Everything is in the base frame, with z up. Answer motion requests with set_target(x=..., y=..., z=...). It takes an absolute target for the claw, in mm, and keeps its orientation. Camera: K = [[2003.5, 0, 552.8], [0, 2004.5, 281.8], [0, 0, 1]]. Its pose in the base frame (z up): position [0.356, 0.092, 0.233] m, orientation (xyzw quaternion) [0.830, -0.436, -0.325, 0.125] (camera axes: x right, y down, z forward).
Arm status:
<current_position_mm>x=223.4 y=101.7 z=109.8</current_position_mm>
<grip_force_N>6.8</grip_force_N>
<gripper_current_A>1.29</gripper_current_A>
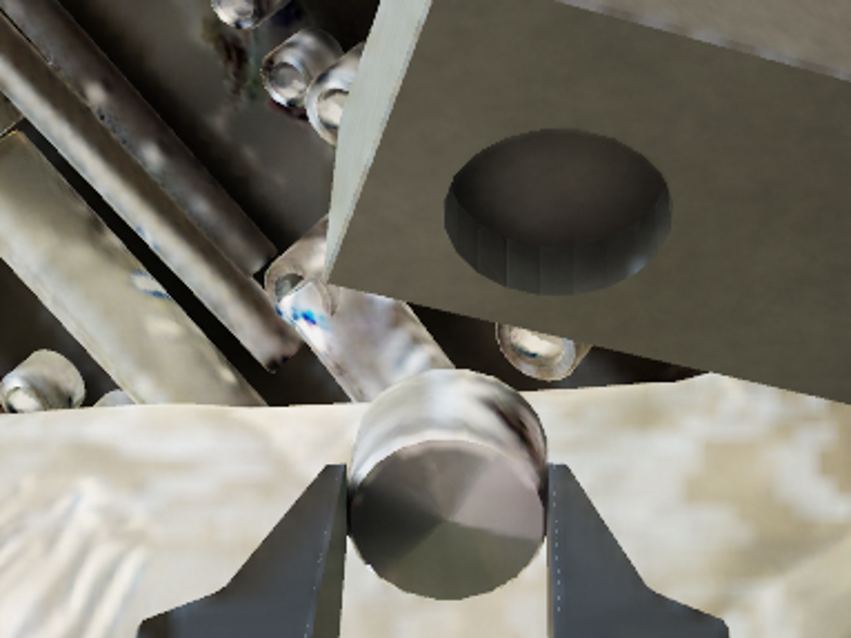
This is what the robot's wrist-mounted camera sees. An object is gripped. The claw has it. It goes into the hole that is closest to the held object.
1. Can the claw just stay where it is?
set_target(x=223.4, y=101.7, z=109.8)
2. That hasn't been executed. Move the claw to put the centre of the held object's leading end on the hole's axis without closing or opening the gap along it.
set_target(x=234.2, y=96.1, z=106.8)
